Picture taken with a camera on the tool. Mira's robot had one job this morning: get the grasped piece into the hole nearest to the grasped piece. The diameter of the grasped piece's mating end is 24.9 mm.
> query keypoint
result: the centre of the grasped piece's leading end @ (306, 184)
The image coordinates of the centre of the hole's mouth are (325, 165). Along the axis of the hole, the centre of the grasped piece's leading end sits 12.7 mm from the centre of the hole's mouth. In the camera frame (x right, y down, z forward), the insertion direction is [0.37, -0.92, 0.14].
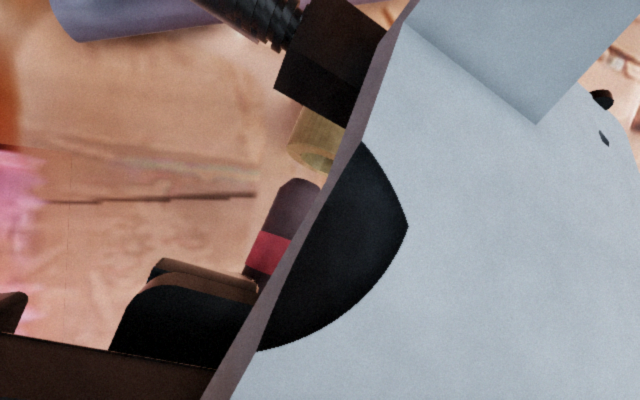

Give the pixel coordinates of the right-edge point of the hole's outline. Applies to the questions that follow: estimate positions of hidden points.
(350, 176)
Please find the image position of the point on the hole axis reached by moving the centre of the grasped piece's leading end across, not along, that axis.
(316, 187)
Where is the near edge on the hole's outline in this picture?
(329, 158)
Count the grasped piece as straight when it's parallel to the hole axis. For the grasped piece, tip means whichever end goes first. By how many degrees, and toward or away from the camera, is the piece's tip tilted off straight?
5 degrees, away from the camera.
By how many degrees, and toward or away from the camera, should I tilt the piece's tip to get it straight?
5 degrees, toward the camera.
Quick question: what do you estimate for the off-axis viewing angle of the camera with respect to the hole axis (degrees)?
74°
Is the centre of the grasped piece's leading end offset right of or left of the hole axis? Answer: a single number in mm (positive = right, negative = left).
-5.5
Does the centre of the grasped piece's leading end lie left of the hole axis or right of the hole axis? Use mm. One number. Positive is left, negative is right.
5.5
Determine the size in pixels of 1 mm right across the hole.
1.9
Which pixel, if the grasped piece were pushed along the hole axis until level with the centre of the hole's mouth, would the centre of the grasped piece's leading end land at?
(315, 162)
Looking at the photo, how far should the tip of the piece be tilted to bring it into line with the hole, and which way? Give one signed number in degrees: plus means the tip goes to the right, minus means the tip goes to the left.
2°
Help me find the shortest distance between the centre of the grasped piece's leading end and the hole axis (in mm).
5.8 mm
